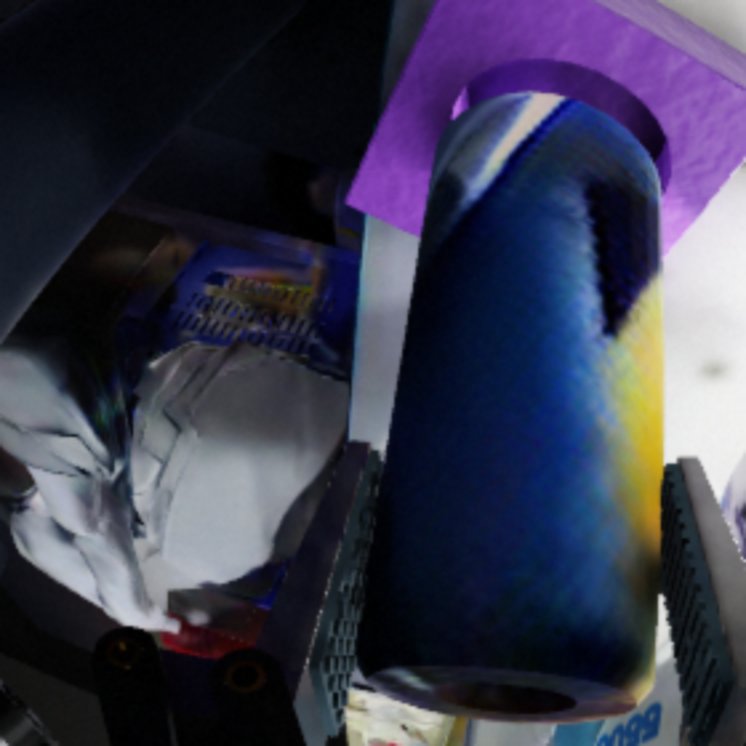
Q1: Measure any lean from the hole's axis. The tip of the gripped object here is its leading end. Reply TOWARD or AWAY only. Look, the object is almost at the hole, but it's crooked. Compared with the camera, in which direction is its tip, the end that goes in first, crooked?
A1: TOWARD

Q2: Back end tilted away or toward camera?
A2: away

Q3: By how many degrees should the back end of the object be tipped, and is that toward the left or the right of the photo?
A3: 5°, toward the left.

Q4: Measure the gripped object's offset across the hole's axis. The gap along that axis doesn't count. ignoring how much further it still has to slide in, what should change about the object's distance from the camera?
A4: make it closer

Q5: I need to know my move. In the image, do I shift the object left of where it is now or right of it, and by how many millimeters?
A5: Right of it, 2.9 mm

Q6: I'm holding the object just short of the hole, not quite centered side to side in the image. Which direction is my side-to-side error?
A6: Leftward.
